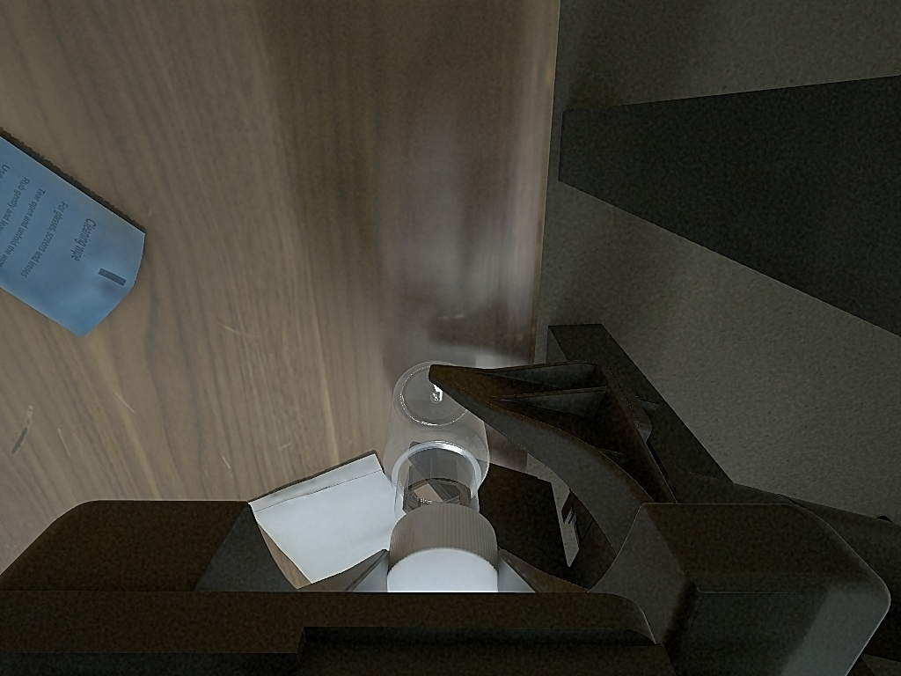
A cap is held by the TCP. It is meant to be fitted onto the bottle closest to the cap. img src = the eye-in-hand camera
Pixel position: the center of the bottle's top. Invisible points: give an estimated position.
[436, 505]

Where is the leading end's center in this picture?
[443, 542]

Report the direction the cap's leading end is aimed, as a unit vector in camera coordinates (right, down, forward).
[-0.01, -0.43, 0.90]

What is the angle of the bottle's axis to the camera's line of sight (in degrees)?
45.5°

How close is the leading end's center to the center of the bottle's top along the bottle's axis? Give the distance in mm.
15.2 mm

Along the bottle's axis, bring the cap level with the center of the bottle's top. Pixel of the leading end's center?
[442, 508]

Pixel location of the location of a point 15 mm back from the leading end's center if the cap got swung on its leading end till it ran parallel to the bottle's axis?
[444, 581]

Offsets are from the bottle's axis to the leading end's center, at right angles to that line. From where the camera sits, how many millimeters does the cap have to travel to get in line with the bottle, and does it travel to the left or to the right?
2.4 mm, to the left

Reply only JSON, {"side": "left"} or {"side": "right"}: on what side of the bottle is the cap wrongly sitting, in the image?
{"side": "right"}

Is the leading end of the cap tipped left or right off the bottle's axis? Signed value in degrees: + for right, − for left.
1.1

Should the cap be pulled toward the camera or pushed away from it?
pulled

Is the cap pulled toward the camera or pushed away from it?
pushed
